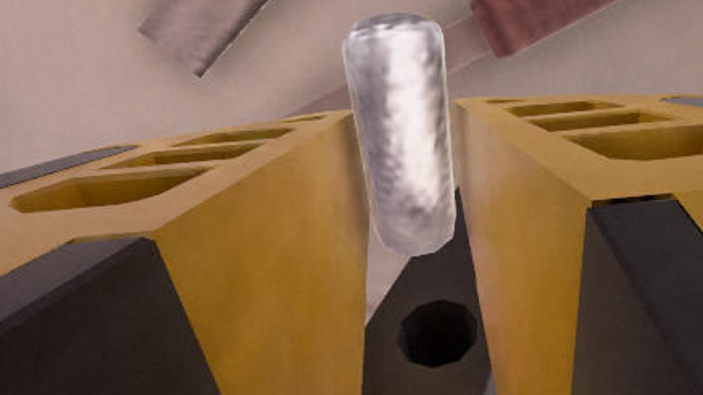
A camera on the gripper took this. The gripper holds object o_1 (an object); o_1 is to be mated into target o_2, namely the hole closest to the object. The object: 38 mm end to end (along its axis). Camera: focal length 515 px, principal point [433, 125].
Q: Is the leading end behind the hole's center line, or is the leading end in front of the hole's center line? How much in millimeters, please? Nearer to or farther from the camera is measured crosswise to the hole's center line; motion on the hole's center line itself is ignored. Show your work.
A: Leading end at [417, 234], hole at [437, 331]
Gap along the axis ≈ 18.0 mm
Pushed straight in, it lands at [433, 309]
Its miss has a component of 22.2 px away from the viewer
Scale that way ≈ 4.3 px/mm
Offset = 22.2 / 4.3 = 5.2 mm
Answer: Behind, 5.2 mm
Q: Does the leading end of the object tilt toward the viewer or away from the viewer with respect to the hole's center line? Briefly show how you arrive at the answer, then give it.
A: If it were straight, the object would be seen about 52° from end-on
It's seen about 48° from end-on
Its tail end leans 52 - 48 = 4° toward the viewer, so its leading end points away from the viewer
Answer: Away
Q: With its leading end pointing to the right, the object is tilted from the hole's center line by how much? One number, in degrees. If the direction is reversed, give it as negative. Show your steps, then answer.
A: Leading end at [417, 234]
30 mm back along its center line: [397, 74]
If it were straight, that would be at [381, 71]
The difference has a component of 15.2 px to the right
At about 7.03 px/mm, that's 15.2 / 7.03 = 2.2 mm
Its tail end leans asin(2.2 / 30) = 4° that way, so its leading end points to the left
Answer: -4
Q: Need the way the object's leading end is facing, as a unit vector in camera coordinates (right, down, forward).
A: [0.08, 0.86, 0.51]
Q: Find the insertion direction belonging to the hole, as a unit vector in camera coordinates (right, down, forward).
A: [0.16, 0.88, 0.45]
